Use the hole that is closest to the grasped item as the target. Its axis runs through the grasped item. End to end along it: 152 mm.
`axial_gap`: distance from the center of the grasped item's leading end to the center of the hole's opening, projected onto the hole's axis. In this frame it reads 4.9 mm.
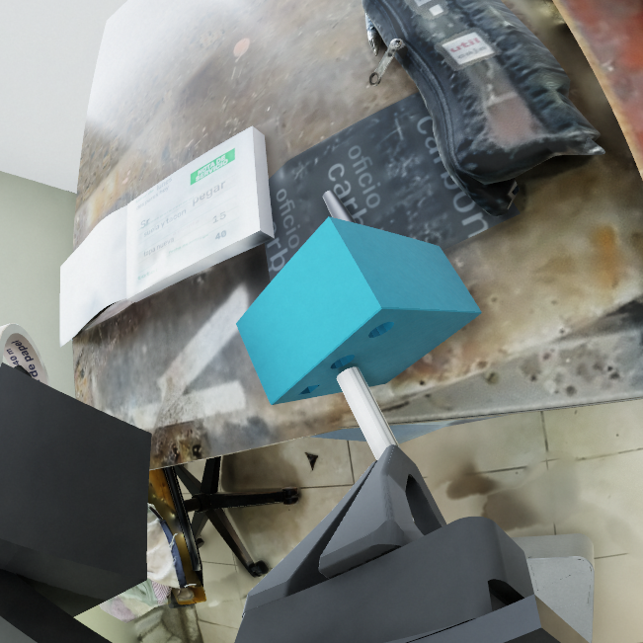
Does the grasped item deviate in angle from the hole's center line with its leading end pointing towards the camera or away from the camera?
away
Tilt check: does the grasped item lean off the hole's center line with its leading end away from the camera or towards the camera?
away
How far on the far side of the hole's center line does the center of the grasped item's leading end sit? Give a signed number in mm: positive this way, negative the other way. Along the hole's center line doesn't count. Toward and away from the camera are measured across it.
2
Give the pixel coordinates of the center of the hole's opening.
(342,361)
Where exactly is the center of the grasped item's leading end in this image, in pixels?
(347,373)
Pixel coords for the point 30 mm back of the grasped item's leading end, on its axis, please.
(380,439)
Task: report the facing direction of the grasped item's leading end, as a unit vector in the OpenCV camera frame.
[-0.43, -0.82, 0.38]
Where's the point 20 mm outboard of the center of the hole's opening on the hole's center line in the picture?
(364,405)
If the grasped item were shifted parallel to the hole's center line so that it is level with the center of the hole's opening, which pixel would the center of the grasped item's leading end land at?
(342,363)
